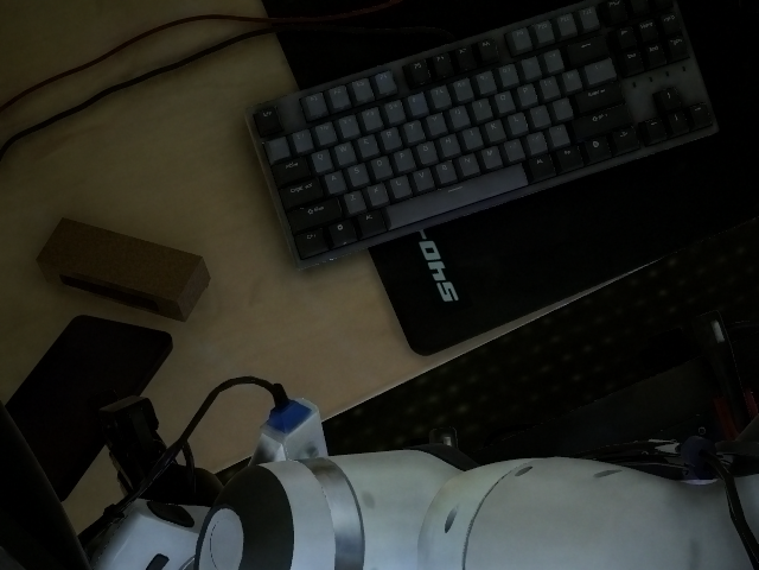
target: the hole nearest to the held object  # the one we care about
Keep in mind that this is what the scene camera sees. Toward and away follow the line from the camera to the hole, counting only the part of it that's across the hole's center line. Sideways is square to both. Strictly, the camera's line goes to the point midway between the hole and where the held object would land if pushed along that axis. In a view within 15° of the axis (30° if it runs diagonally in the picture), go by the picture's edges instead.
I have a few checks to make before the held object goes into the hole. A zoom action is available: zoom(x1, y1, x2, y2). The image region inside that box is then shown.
zoom(0, 190, 380, 570)
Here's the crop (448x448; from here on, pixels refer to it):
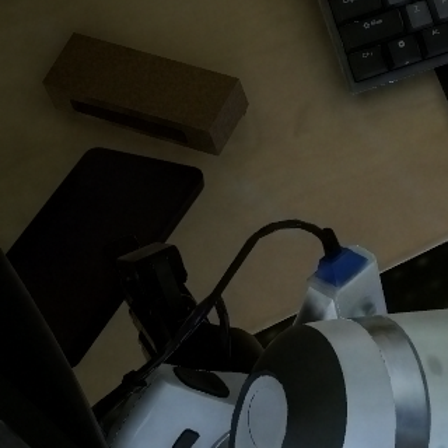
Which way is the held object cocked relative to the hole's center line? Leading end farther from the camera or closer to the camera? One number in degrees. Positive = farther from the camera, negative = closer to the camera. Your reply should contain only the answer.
15
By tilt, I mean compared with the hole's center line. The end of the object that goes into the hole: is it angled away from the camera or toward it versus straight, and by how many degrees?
Away from the camera, 15°
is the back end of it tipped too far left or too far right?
left
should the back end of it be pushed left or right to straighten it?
right
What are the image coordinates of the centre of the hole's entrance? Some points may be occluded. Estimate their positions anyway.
[128, 120]
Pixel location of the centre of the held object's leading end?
[149, 162]
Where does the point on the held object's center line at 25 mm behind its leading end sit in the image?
[131, 186]
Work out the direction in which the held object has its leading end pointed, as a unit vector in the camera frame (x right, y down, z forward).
[0.38, -0.60, 0.70]
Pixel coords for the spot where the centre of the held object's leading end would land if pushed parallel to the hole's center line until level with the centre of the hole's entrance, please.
[162, 140]
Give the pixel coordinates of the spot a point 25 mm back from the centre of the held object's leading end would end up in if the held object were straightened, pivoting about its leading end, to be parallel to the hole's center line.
[131, 193]
